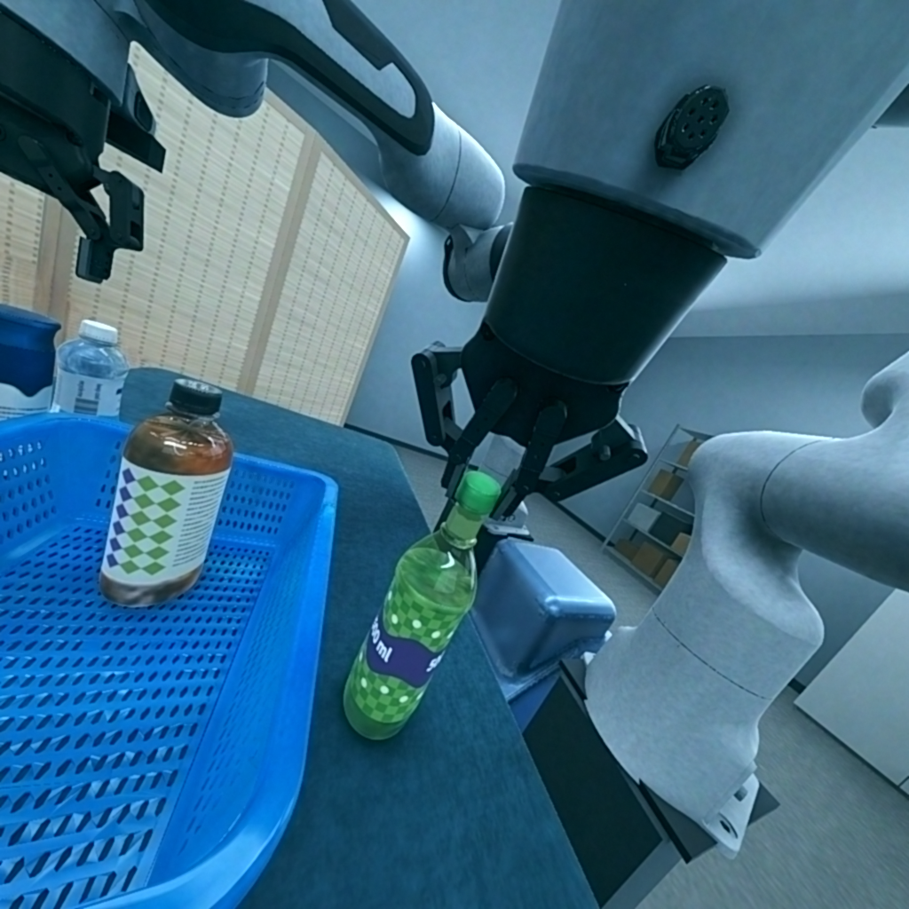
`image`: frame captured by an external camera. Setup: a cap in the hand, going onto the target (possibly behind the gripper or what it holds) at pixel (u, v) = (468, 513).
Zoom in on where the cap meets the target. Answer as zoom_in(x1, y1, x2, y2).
zoom_in(430, 470, 530, 570)
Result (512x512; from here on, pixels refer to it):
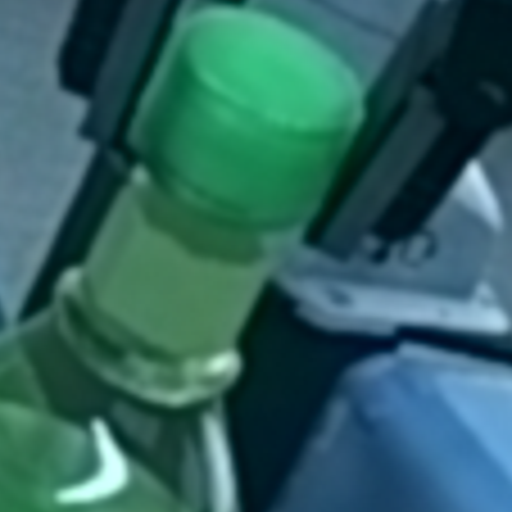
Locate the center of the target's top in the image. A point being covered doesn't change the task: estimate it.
(197, 223)
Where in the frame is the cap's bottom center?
(224, 162)
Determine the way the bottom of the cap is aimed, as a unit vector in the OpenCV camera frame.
[-0.35, 0.82, 0.45]
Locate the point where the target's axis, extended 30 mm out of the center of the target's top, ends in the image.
(283, 47)
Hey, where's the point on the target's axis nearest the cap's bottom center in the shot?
(224, 168)
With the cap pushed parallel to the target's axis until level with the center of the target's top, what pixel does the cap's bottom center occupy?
(198, 216)
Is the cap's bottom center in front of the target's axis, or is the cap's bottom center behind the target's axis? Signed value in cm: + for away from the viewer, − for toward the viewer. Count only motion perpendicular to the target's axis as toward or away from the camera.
0.28
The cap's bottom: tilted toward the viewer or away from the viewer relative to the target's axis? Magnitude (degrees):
15° away
